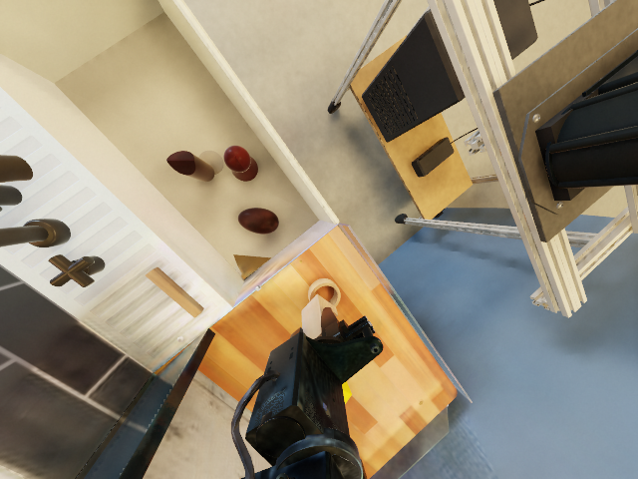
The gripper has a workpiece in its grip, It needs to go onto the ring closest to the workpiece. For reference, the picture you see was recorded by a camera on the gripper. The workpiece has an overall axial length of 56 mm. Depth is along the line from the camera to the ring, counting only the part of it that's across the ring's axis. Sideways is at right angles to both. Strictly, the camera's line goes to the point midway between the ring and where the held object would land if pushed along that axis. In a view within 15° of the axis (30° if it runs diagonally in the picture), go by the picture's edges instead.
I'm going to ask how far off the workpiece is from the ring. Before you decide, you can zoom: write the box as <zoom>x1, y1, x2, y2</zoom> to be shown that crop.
<zoom>260, 250, 360, 350</zoom>
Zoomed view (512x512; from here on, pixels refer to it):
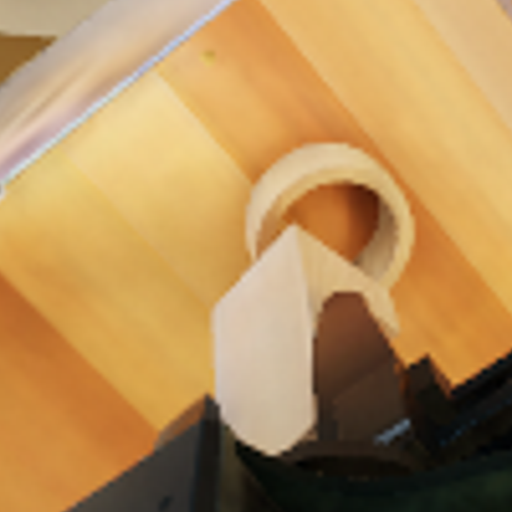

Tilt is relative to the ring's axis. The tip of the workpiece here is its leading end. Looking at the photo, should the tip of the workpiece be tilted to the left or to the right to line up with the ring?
To the left.

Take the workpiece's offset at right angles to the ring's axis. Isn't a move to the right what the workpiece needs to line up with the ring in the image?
Yes

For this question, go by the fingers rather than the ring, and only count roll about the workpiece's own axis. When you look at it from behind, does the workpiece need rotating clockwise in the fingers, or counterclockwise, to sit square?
clockwise

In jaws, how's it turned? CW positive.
-13°

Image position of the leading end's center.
[301, 299]

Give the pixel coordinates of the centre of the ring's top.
[336, 243]

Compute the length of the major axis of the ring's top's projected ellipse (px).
166 px

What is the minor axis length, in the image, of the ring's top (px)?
146 px

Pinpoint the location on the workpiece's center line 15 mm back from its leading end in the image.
[308, 343]

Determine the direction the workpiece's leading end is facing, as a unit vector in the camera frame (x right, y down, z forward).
[-0.11, -0.29, 0.95]

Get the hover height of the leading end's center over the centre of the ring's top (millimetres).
14.4 mm

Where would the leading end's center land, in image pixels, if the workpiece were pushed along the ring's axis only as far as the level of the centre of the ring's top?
[288, 268]
